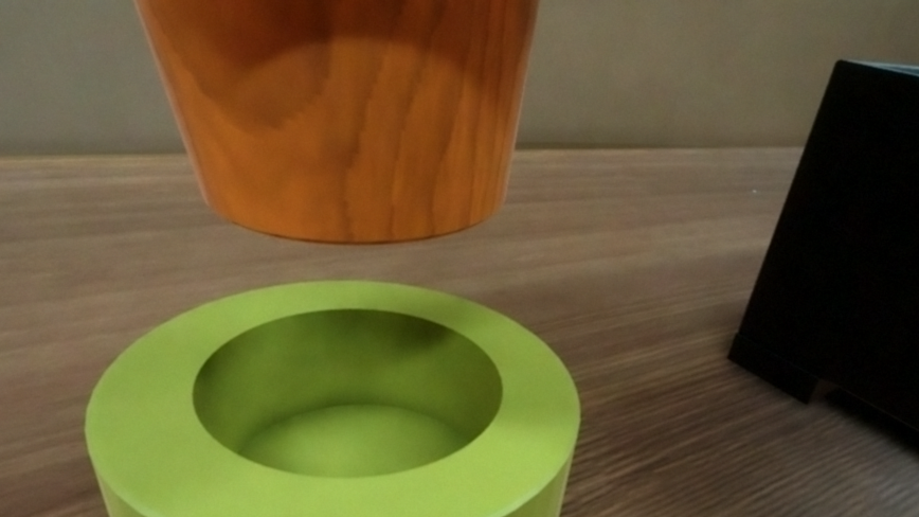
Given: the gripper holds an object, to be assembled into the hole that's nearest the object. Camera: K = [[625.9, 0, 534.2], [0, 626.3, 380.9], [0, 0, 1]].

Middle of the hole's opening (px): [357, 377]
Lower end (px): [362, 193]
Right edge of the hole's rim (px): [500, 376]
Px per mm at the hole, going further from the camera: 3.2
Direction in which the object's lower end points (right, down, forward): [-0.08, 0.83, 0.56]
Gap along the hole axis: 30 mm
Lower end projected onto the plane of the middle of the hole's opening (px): [364, 357]
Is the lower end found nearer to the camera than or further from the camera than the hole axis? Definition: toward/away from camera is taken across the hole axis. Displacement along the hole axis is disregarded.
Further
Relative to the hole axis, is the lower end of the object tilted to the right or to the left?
Right
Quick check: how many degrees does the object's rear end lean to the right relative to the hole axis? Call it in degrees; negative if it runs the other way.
-4
